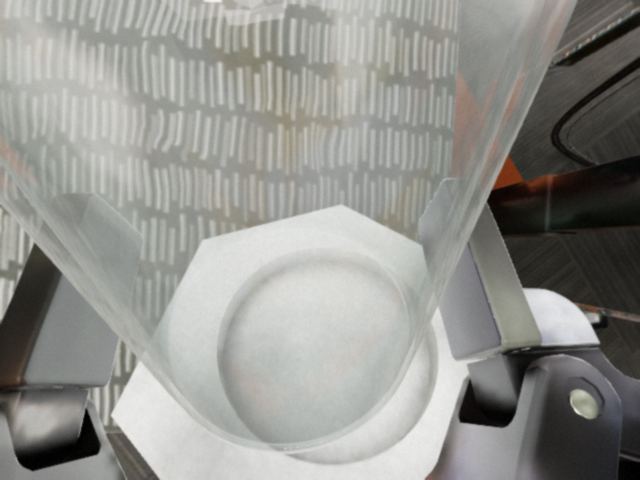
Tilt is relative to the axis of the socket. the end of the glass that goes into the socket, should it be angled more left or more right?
left
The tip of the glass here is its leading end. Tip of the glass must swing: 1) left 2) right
1
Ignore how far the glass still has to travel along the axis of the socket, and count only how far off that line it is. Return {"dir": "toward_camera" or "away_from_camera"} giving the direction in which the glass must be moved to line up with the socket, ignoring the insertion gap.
{"dir": "away_from_camera"}
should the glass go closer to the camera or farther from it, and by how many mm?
farther from the camera, 2 mm
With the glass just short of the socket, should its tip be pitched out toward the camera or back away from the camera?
Back away from the camera
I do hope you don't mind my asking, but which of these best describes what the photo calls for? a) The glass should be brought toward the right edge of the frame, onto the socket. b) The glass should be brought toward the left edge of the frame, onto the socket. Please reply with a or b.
a
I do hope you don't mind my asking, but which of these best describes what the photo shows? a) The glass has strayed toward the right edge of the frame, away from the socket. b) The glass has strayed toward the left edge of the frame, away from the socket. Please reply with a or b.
b
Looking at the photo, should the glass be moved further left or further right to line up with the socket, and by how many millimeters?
Further right, 14 mm
